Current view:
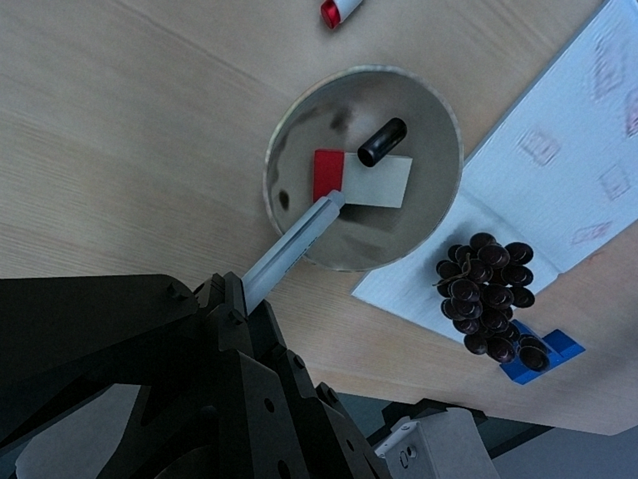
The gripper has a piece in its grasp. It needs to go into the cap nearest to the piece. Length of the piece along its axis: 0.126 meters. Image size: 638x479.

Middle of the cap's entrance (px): (365, 158)
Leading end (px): (343, 191)
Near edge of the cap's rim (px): (369, 153)

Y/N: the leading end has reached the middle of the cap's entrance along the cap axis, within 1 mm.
No
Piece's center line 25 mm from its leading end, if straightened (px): (314, 218)
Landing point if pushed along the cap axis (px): (370, 166)

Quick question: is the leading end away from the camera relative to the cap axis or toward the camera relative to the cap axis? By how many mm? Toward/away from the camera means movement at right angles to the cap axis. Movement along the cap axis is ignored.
1.0 mm away

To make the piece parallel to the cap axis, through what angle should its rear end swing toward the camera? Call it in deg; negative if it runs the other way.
-12

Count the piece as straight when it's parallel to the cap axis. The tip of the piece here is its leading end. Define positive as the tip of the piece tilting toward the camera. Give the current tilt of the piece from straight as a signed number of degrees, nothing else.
-12
